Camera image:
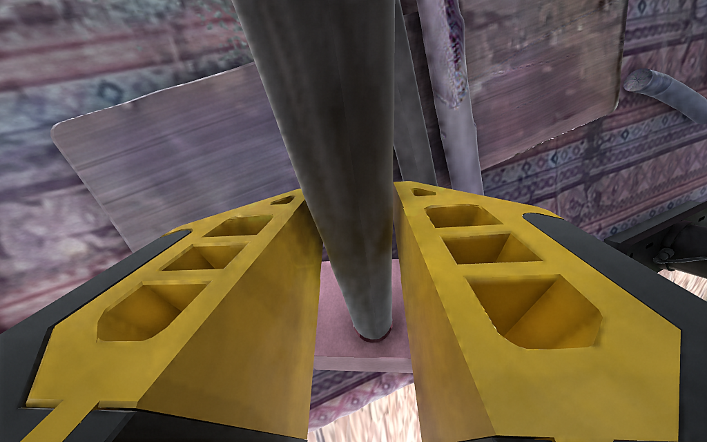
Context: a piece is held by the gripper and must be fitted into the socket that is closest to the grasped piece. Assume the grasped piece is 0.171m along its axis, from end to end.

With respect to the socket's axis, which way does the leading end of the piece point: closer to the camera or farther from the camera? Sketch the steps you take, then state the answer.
Leading end at [372, 318]
50 mm back along its center line: [365, 279]
If it were straight, that would be at [361, 273]
The difference has a component of 6.3 px closer to the camera
At about 2.15 px/mm, that's 6.3 / 2.15 = 2.9 mm
Its tail end leans asin(2.9 / 50) = 3° that way, so its leading end points farther from the camera
So: Farther

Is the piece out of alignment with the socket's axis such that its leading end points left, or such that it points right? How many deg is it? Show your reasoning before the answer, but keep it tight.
Leading end at [372, 318]
50 mm back along its center line: [365, 279]
If it were straight, that would be at [361, 273]
The difference has a component of 2.4 px right
At about 2.42 px/mm, that's 2.4 / 2.42 = 1.0 mm
Its tail end leans asin(1.0 / 50) = 1° that way, so its leading end points left
So: 1° left

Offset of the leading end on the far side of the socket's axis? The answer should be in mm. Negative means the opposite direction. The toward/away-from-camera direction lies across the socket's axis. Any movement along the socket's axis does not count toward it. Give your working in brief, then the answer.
Leading end at [372, 318], socket at [372, 321]
Gap along the axis ≈ 9.3 mm
Pushed straight in, it lands at [373, 324]
Its miss has a component of 3.0 px closer to the camera
Scale that way ≈ 1.71 px/mm
Offset = 3.0 / 1.71 = 1.8 mm
So: -1.8
